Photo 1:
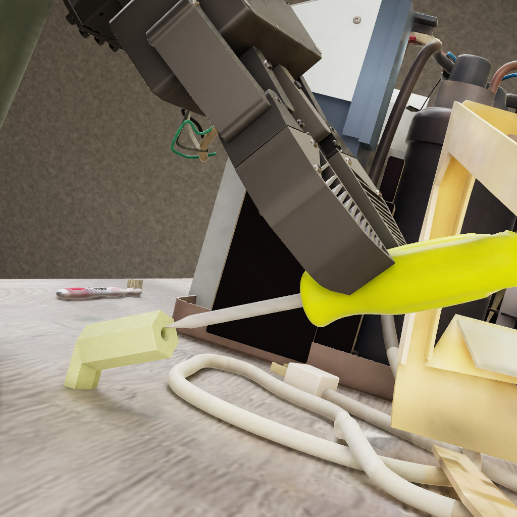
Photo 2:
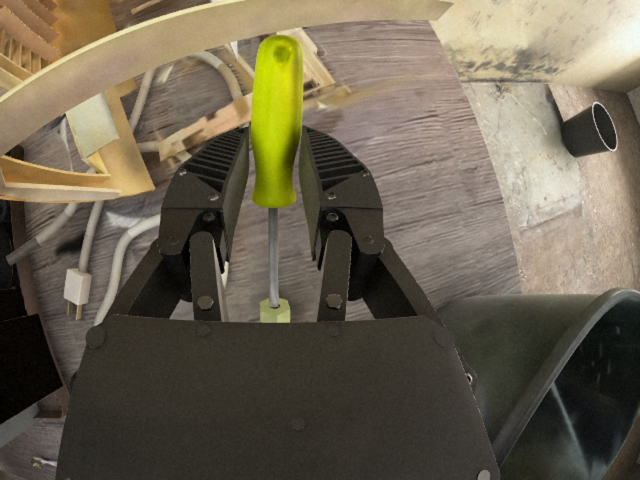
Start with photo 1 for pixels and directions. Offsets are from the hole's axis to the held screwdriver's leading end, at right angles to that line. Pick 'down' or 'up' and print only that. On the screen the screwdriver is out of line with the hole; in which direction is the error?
up
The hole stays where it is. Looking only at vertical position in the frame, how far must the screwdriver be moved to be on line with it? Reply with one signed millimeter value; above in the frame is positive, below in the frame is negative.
-3 mm
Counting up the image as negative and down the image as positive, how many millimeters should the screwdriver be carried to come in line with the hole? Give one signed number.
+3 mm
